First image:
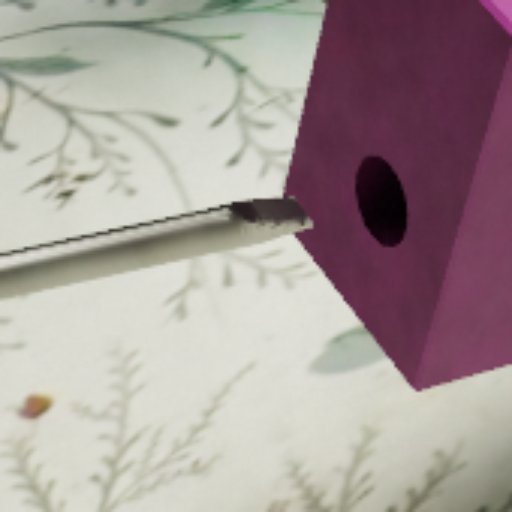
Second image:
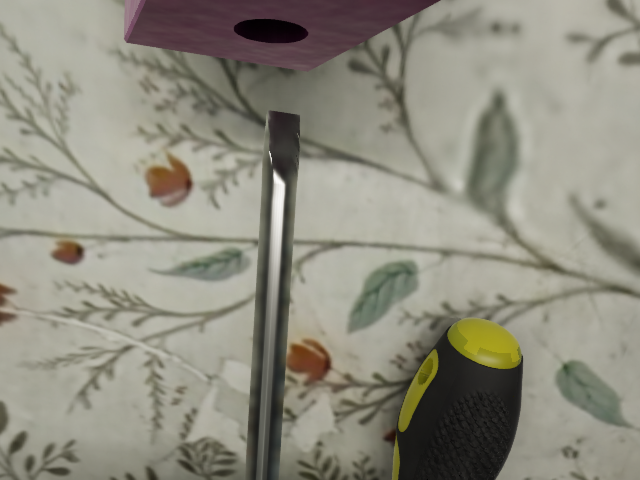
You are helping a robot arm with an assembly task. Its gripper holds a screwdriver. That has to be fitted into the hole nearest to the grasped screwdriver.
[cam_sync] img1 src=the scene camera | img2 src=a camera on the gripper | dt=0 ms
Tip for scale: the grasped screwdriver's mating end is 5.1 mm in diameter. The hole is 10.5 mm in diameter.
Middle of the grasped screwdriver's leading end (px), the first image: [302, 211]
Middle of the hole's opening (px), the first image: [381, 201]
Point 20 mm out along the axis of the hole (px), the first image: [225, 239]
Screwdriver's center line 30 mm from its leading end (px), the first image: [50, 266]
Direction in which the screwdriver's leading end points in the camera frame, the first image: [0.89, -0.15, 0.43]
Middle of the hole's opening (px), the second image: [271, 31]
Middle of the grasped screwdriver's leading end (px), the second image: [283, 112]
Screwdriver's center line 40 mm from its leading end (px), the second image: [266, 401]
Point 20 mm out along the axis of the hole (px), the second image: [266, 174]
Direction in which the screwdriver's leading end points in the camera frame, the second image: [0.06, -1.00, -0.02]
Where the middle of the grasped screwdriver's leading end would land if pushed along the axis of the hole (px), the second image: [286, 27]
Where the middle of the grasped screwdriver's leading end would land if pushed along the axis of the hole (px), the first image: [391, 189]
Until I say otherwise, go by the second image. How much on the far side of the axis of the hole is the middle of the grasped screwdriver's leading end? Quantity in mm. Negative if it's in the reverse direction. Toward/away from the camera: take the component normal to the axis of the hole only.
-2
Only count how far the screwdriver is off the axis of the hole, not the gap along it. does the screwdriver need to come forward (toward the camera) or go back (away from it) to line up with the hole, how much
back, 2 mm
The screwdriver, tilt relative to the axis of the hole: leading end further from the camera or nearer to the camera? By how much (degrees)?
Further, 0.8 deg
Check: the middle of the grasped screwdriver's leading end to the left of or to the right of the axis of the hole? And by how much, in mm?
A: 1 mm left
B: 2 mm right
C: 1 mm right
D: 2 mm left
B
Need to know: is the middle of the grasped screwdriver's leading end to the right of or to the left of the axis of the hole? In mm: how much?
Right, 2 mm
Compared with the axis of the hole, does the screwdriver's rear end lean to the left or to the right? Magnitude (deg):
Left, 1.3 deg
